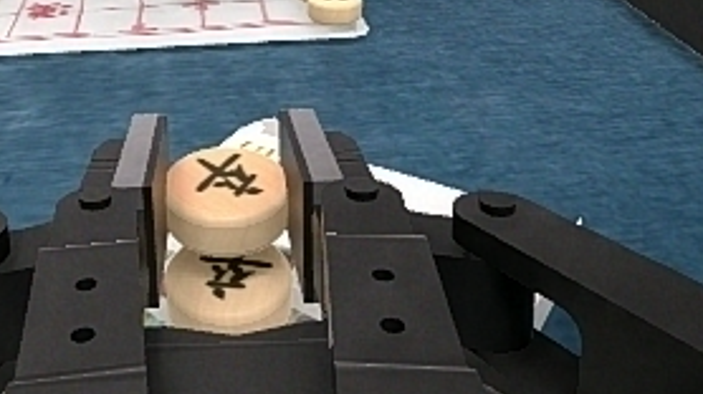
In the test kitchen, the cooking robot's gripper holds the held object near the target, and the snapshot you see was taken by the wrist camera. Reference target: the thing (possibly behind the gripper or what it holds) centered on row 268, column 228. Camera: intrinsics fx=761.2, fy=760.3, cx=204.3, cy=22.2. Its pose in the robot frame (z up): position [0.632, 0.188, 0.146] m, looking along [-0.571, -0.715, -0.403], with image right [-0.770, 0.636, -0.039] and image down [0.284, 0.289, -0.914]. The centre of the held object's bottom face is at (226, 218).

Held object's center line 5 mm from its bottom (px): (226, 198)
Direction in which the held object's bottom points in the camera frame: [0.04, 0.92, 0.40]
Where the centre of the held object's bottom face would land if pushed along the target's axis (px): (227, 248)
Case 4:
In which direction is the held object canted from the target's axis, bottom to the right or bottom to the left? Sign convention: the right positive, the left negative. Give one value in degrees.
0
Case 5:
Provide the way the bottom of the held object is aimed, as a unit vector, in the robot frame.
[0.00, 0.00, -1.00]
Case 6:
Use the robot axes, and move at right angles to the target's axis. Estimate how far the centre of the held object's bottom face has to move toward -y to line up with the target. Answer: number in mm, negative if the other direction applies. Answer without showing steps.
-5
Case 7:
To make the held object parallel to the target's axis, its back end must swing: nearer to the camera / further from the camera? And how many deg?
0°
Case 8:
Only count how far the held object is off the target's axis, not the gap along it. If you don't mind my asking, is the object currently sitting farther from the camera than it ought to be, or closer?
farther
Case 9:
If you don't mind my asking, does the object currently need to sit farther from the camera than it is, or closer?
closer
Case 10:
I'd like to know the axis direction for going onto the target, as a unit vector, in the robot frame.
[0.00, 0.00, -1.00]
